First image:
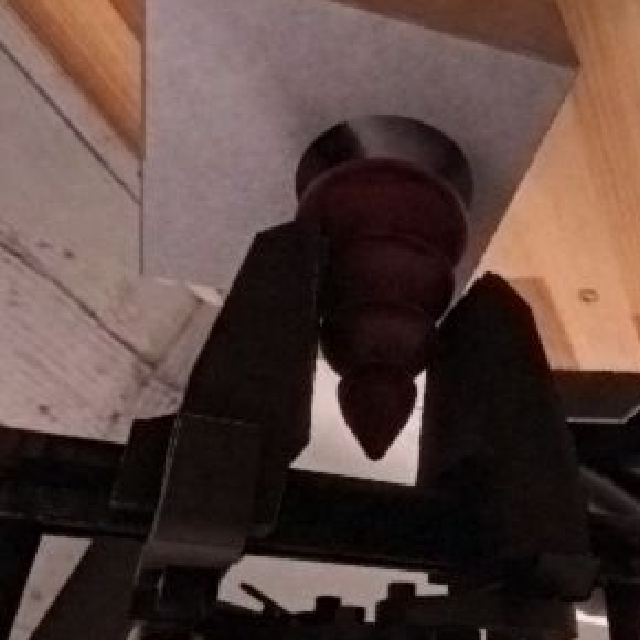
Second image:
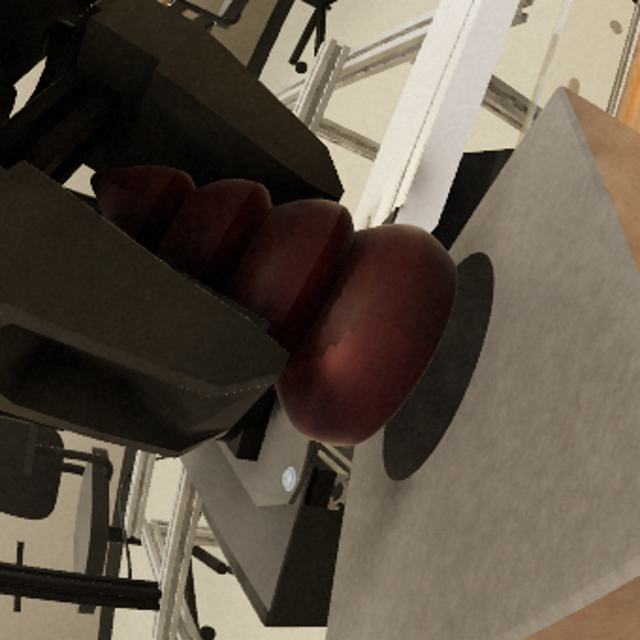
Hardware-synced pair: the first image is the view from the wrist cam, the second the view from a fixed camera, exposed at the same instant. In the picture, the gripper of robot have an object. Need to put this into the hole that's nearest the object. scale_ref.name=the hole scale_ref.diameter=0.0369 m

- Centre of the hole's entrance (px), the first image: [385, 191]
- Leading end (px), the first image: [382, 205]
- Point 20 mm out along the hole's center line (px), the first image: [384, 259]
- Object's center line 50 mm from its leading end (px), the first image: [375, 444]
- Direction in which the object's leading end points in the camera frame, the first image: [-0.01, -0.82, 0.57]
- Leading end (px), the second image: [403, 355]
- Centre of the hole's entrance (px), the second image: [431, 363]
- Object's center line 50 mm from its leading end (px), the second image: [106, 184]
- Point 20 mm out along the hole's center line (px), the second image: [308, 315]
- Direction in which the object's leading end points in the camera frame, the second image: [0.80, 0.46, 0.39]
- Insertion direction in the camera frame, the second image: [0.88, 0.35, 0.32]
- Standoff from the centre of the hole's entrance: 4.6 mm
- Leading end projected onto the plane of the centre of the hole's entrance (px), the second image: [431, 366]
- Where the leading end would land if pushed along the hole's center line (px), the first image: [382, 190]

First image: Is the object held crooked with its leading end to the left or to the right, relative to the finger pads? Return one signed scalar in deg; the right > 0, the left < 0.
-1

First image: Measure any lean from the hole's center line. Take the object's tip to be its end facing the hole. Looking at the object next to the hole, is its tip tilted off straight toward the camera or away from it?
Its tip is tilted off toward the camera.

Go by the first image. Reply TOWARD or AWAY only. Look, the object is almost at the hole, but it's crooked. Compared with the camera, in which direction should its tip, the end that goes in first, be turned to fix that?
AWAY

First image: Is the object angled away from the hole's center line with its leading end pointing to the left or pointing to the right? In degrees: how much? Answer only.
Right, 1°
